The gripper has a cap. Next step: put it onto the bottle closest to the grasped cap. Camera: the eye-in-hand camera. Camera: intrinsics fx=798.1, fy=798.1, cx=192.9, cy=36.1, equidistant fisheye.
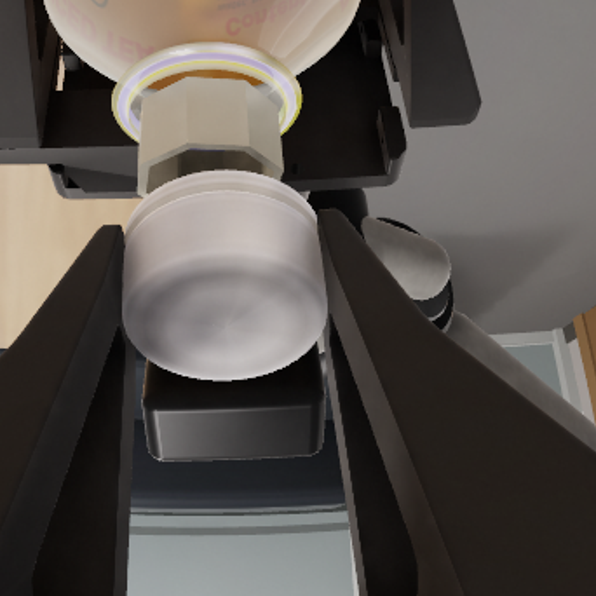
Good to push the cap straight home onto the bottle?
Not yet. Swing the cap's back end 18.4° further from the camera, pivoting on its leading end. Move the cap 1.8 mm to the left. Then guide it straight on.
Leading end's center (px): (222, 244)
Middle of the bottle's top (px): (209, 182)
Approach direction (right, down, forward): [-0.01, -0.75, 0.66]
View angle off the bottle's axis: 59.4°
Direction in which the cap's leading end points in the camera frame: [0.00, -0.51, 0.86]
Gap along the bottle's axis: 10.9 mm
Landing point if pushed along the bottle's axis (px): (220, 183)
